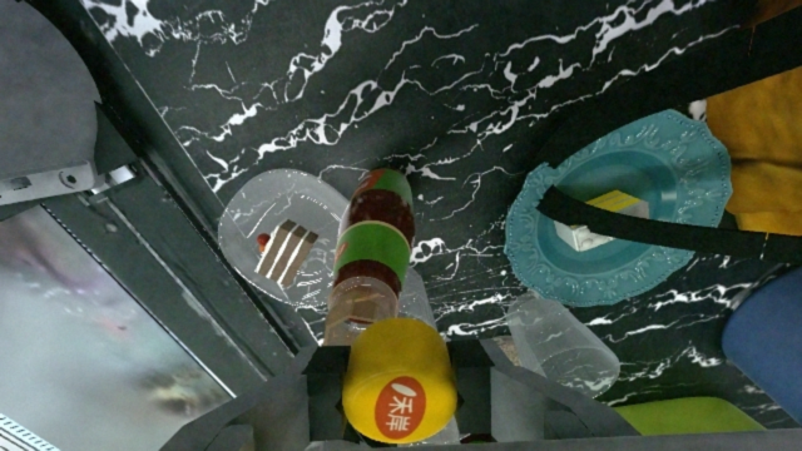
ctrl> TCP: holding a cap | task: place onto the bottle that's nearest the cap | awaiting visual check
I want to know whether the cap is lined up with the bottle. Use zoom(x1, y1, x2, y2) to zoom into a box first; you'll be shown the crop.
zoom(220, 181, 490, 451)
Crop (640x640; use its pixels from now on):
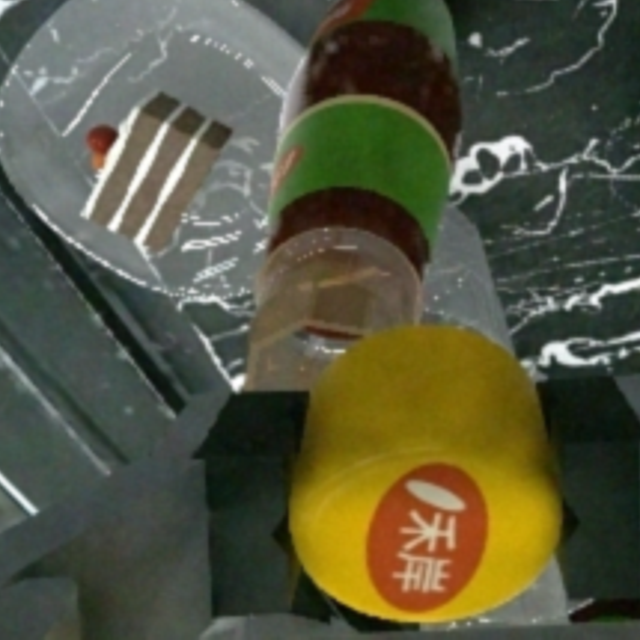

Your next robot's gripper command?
Tilt the cap's rear end 5° away from the viewer, pivoting on its leading end. Shift the cap 15 mm to the left and 7 mm away from the viewer. Then slide it straight on.
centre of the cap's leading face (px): [424, 417]
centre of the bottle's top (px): [324, 381]
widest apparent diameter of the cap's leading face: 230 px
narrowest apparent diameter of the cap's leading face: 178 px
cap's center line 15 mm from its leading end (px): [426, 524]
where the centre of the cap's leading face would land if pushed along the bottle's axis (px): [425, 355]
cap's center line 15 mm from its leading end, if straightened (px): [423, 531]
